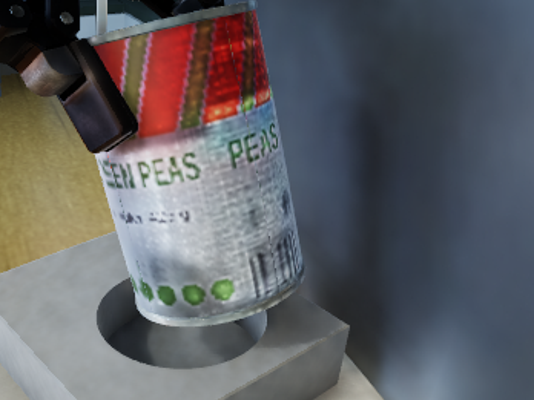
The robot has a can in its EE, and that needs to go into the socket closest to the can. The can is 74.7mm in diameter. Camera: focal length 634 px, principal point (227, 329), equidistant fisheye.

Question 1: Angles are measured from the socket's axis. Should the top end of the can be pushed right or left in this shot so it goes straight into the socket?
Right.

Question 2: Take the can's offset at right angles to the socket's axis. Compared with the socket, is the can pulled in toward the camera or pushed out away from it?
Pushed out

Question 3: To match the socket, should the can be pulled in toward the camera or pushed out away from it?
Pulled in

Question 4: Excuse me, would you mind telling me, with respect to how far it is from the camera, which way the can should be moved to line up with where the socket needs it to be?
Nearer the camera

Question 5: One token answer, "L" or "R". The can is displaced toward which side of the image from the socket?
R

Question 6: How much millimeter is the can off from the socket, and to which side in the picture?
16 mm to the right

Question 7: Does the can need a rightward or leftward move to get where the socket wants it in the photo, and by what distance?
Leftward, 16 mm

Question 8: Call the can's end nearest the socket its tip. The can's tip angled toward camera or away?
toward

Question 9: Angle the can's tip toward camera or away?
away
